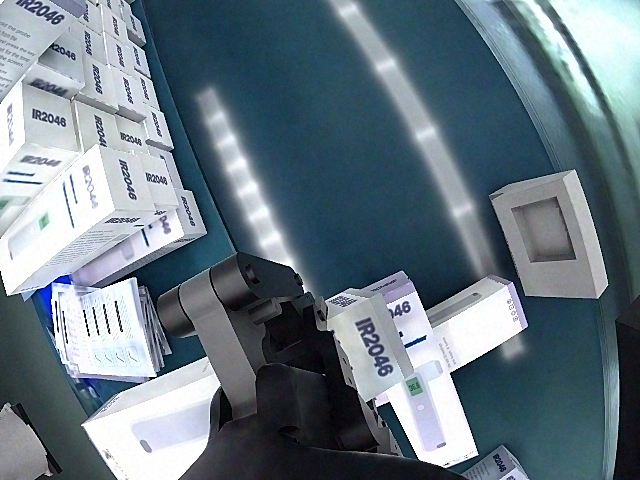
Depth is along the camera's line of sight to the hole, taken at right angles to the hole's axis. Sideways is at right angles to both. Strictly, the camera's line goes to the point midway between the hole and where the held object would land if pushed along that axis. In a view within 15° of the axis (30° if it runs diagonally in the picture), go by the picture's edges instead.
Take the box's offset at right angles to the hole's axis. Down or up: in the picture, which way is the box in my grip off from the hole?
up
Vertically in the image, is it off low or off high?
High
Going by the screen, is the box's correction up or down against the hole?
The correction is down on the screen.
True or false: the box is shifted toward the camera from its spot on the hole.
False
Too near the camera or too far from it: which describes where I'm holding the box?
Too far from it.
